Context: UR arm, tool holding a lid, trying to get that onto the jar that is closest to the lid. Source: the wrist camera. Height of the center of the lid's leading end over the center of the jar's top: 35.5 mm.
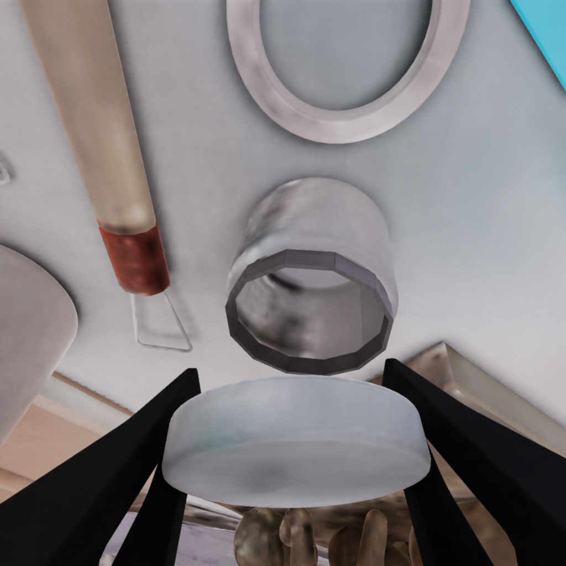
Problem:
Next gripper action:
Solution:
Tilt the lid's rear end 8.6 degrees to the left and 5.6 degrees nearer to the camera, pivoting on its leading end. Move the lid 1 mm further from the camera. Then slide it straight on.
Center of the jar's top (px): (306, 328)
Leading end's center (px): (294, 433)
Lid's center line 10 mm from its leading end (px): (296, 477)
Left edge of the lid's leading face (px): (172, 434)
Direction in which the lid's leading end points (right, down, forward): [-0.02, -0.74, 0.68]
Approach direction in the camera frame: [0.13, -0.66, 0.74]
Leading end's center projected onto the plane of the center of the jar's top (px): (306, 327)
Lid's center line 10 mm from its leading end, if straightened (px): (289, 476)
